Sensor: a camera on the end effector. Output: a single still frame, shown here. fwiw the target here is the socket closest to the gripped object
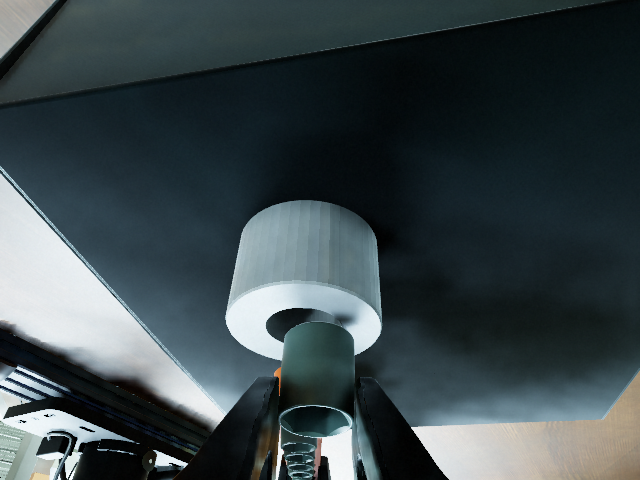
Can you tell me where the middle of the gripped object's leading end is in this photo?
(319, 340)
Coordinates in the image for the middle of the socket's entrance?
(303, 328)
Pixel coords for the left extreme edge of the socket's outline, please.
(265, 326)
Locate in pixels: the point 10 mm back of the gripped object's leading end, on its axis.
(317, 380)
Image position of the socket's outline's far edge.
(303, 346)
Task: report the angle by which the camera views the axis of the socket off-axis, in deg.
60.0°
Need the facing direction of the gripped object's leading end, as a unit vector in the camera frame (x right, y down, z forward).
[0.04, -0.71, 0.71]
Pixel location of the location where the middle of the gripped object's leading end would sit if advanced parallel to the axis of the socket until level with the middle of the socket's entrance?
(319, 324)
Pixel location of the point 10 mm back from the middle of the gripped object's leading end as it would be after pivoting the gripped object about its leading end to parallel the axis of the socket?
(317, 381)
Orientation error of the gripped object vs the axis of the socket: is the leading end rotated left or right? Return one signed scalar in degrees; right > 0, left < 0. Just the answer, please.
0.4
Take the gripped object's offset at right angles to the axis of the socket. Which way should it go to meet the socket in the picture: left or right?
Left
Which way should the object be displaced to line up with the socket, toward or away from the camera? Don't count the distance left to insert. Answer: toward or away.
away
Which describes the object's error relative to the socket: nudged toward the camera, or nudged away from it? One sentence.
It's nudged toward the camera.
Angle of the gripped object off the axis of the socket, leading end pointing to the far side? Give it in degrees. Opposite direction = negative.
3.8
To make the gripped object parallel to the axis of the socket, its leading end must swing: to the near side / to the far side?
near side
